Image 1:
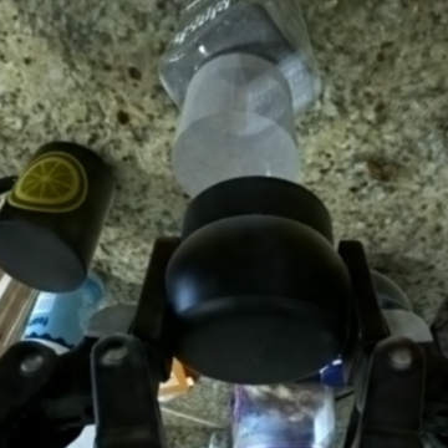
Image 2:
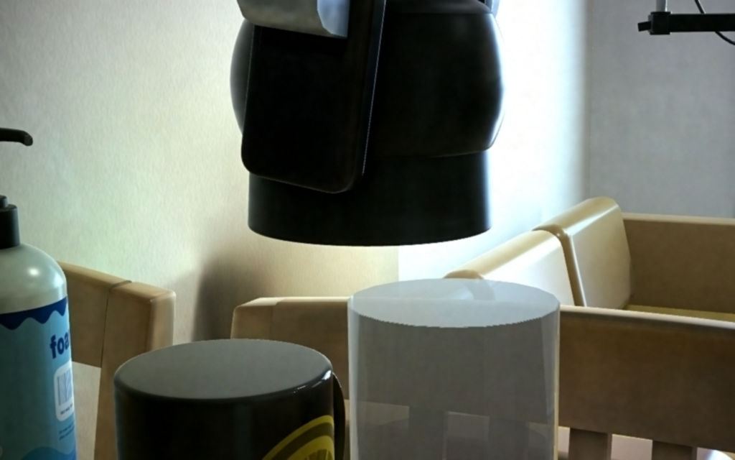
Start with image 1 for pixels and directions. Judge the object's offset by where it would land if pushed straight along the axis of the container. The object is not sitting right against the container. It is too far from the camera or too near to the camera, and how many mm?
Too far from the camera, by 14.3 mm.
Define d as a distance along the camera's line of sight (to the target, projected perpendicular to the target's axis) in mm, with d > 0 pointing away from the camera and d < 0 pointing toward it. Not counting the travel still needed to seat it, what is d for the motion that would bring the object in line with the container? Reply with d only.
-14.3
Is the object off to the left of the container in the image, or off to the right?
It's off to the right.
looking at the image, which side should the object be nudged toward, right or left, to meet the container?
left
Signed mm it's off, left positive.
-7.4 mm
